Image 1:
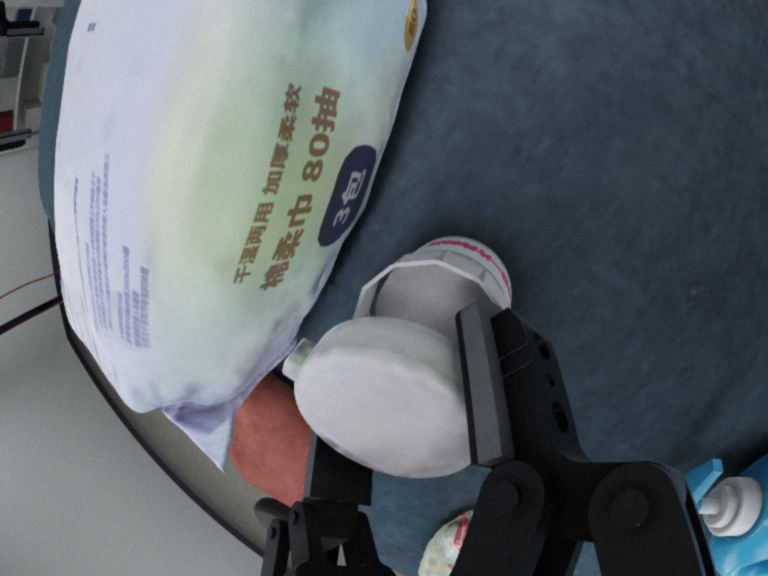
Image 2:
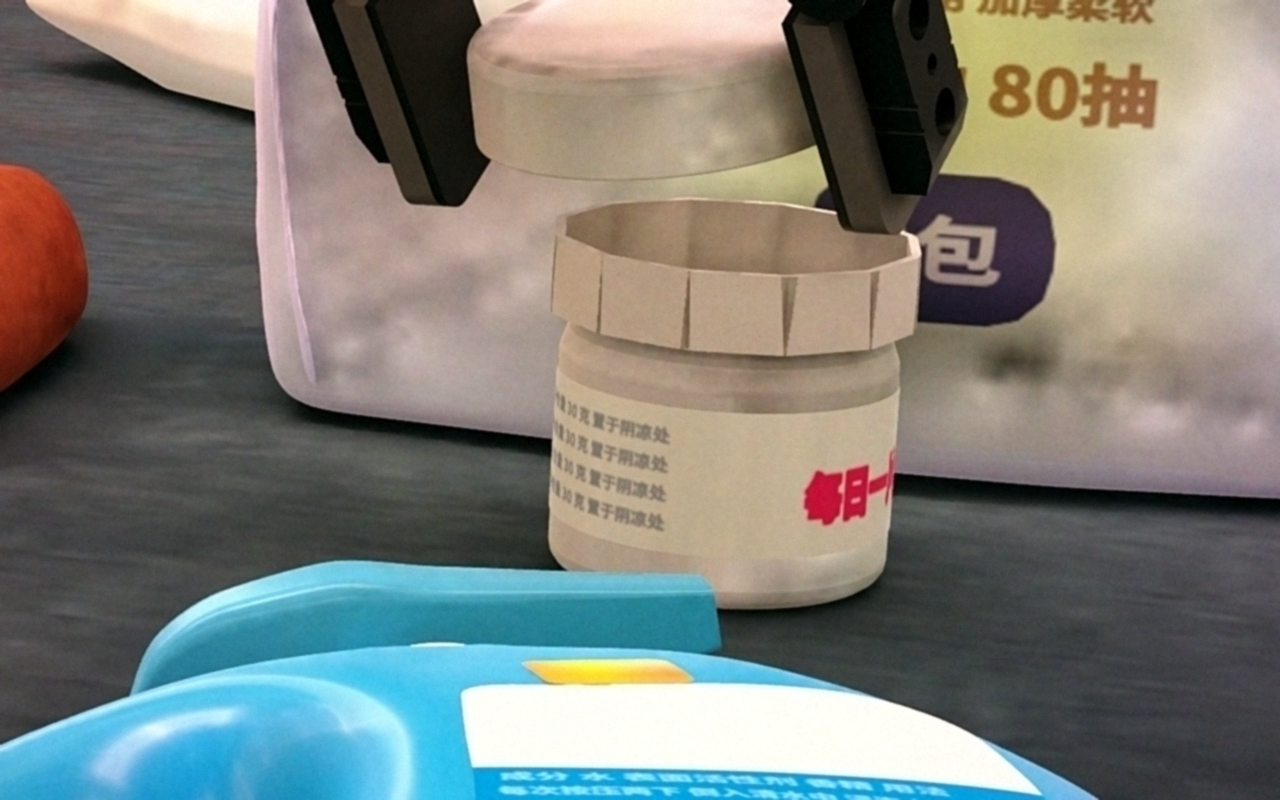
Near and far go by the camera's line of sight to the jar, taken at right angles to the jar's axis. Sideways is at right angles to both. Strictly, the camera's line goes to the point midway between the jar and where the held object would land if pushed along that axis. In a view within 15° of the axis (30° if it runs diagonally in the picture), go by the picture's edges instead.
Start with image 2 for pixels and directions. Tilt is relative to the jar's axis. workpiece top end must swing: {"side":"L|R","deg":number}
{"side":"R","deg":9}
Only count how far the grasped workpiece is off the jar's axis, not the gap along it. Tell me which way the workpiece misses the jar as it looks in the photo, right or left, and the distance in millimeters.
Left, 10.3 millimeters
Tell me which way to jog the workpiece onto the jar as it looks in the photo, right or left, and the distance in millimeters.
Right, 10.3 millimeters
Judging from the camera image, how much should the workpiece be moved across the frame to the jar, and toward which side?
10.3 mm toward the right
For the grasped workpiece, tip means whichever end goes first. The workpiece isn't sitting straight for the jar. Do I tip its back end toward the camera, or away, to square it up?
Away
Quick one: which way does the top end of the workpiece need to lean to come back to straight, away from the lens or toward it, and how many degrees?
Away from the lens, 6°
